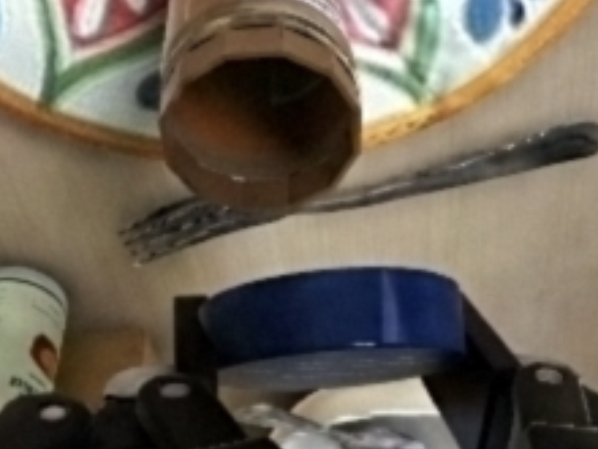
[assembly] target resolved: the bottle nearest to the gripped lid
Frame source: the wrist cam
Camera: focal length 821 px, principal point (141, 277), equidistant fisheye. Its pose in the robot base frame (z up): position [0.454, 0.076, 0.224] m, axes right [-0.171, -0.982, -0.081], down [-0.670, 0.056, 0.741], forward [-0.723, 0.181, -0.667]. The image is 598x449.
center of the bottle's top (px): (261, 138)
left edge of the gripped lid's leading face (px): (199, 313)
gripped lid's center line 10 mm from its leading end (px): (333, 354)
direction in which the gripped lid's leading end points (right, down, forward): [-0.03, -0.96, 0.27]
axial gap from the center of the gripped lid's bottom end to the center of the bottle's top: 37.3 mm
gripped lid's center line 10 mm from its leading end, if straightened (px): (333, 344)
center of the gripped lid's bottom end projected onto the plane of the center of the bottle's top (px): (316, 176)
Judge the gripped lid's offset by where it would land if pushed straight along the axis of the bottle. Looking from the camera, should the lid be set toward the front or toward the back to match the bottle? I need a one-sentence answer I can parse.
It should be set toward the front.
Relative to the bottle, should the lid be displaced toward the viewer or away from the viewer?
Toward the viewer
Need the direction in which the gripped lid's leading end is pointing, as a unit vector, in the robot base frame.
[0.46, 0.02, -0.89]
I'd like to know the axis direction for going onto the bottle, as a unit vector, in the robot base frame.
[0.00, 0.00, -1.00]
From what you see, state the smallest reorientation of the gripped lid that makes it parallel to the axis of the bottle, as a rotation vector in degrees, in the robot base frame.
[-1, 27, 0]
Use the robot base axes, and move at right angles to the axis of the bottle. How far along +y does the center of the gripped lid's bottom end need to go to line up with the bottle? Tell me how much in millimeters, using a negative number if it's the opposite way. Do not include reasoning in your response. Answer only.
+11.7
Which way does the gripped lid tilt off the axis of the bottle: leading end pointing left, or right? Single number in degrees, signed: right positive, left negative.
-1
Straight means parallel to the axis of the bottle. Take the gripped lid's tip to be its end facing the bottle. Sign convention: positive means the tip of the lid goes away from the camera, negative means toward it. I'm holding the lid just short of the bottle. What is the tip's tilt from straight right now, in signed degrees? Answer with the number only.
-27
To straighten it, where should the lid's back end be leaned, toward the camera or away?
It should be leaned toward the camera.
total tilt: 27 degrees
